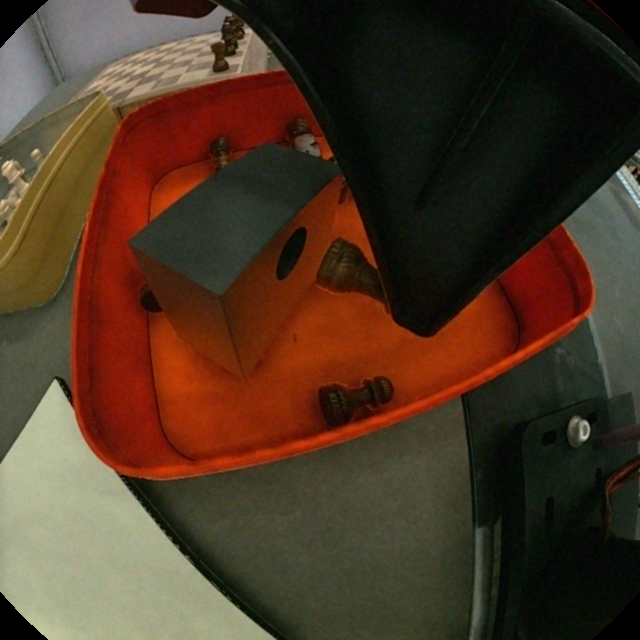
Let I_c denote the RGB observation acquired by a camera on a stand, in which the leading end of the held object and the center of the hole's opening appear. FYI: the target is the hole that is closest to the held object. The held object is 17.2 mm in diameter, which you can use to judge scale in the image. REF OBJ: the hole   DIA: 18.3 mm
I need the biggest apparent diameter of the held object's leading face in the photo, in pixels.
55

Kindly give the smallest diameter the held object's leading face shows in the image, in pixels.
11

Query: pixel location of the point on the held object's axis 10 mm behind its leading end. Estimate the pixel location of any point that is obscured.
(356, 275)

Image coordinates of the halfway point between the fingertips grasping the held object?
(392, 294)

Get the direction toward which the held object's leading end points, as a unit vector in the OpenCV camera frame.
[-0.88, -0.46, 0.13]

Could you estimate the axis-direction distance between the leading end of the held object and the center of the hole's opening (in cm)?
1.04

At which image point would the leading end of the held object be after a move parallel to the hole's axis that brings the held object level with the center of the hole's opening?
(298, 247)

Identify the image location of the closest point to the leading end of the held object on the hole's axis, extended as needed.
(322, 267)

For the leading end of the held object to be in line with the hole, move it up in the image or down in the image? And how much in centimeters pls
0.26 cm down

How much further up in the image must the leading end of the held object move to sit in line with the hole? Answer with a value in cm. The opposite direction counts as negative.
-0.26

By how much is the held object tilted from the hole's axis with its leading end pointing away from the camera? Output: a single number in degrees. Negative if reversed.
0

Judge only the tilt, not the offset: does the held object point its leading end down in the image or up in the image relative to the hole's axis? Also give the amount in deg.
0°

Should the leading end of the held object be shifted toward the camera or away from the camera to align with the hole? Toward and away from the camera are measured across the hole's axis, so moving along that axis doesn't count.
Toward

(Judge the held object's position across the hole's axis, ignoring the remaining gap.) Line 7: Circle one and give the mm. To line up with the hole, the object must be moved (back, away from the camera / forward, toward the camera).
Forward, toward the camera, 3.3 mm
